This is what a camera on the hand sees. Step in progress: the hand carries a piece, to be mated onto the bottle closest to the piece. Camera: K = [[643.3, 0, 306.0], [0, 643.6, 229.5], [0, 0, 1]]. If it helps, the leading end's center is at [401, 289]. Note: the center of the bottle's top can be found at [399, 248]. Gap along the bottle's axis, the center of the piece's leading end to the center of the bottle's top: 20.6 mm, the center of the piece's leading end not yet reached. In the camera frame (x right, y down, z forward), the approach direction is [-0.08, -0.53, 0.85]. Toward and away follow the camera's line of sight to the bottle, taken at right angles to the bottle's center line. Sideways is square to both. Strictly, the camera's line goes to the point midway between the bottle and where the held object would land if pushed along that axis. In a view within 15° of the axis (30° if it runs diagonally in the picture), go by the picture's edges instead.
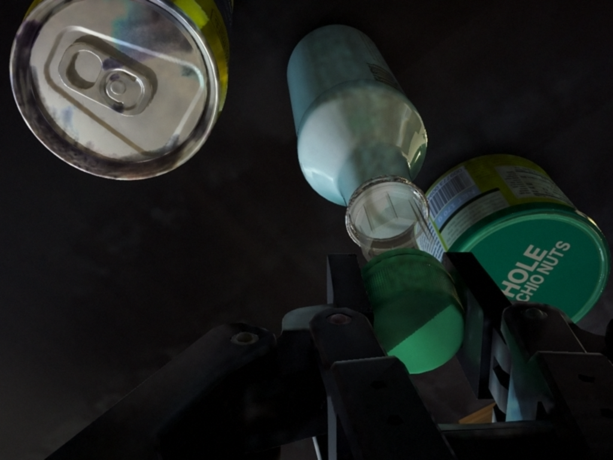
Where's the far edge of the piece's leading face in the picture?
[414, 327]
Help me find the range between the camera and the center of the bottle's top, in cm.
18.5 cm
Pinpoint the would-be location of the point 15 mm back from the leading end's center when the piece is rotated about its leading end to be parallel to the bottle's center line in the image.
[414, 328]
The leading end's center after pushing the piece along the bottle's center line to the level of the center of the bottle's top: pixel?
[386, 246]
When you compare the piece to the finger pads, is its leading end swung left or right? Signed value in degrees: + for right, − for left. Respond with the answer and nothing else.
0
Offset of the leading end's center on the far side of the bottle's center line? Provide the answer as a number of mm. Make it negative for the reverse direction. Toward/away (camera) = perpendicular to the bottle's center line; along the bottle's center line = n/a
-2
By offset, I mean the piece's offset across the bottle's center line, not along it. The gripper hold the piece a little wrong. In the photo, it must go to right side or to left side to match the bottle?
Right side
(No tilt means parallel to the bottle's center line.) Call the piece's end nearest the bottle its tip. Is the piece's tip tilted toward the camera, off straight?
No.
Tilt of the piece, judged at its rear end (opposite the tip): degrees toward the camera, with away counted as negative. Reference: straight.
6°
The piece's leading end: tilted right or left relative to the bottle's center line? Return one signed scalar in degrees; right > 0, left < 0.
1
